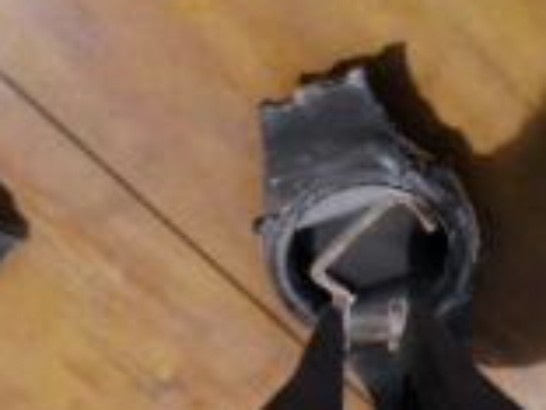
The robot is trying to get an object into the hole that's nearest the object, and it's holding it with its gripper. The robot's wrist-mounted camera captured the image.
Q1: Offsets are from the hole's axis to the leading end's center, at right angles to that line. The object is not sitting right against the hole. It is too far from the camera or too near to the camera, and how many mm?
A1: Too near to the camera, by 1.9 mm.

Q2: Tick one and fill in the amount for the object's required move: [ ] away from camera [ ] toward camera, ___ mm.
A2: Away from camera, 1.9 mm

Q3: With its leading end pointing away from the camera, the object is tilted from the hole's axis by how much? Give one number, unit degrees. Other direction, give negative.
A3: -13

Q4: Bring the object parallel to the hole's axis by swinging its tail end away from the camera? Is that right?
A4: no

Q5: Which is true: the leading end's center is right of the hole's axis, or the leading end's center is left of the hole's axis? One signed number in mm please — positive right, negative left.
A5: -0.2

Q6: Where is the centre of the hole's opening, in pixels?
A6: (370, 261)

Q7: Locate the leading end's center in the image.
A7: (369, 316)

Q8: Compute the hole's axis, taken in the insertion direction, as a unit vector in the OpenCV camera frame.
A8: [-0.06, -0.38, 0.92]

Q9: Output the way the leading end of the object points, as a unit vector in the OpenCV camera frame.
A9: [-0.03, -0.58, 0.81]

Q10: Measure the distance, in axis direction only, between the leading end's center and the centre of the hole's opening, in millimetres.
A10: 20.9 mm

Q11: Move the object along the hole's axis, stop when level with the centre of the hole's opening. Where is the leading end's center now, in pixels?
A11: (369, 254)
